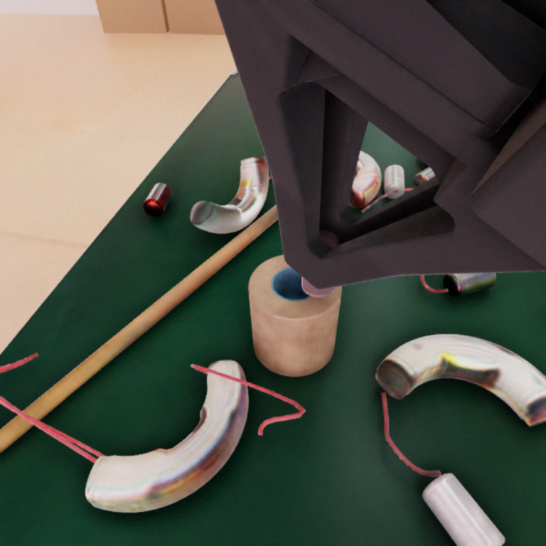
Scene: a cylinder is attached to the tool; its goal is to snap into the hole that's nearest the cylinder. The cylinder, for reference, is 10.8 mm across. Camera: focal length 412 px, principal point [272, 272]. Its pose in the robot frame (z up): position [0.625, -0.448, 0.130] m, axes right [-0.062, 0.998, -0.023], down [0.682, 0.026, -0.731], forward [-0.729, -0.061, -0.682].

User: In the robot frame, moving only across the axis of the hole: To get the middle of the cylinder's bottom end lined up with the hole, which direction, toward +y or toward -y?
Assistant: -y
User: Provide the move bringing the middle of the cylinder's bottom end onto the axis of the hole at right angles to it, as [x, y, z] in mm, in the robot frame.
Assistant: [-5.9, -7.6, 0.0]
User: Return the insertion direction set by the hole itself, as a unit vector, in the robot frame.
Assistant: [0.00, 0.00, -1.00]
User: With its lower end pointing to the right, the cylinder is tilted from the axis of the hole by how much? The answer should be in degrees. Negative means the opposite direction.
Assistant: 1
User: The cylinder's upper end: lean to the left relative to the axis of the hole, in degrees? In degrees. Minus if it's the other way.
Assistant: 1
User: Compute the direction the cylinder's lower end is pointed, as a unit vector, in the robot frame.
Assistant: [0.01, 0.02, -1.00]
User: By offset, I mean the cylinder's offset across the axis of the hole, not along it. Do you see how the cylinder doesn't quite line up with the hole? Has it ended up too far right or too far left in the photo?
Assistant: It's ended up too far right.
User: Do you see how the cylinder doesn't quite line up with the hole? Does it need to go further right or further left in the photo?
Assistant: It needs to go further left.
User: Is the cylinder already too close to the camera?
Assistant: Yes
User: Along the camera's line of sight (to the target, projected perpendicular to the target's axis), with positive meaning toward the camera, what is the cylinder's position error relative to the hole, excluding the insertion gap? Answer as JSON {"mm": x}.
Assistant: {"mm": 5.6}
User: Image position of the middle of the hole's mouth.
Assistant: [294, 283]
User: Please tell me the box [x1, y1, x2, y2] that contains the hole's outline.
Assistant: [272, 268, 316, 299]
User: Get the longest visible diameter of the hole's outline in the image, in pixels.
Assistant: 44
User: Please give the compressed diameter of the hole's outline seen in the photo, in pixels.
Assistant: 31
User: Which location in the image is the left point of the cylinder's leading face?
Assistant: [301, 286]
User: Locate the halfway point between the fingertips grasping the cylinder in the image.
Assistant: [315, 261]
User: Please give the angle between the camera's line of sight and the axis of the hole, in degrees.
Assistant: 46
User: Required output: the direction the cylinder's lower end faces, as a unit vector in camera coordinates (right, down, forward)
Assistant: [0.04, 0.74, 0.67]
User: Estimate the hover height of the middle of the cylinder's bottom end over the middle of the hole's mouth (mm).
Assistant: 4.4
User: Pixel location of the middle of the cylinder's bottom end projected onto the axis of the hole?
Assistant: [295, 273]
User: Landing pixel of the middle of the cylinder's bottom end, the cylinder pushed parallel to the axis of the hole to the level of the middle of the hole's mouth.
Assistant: [317, 296]
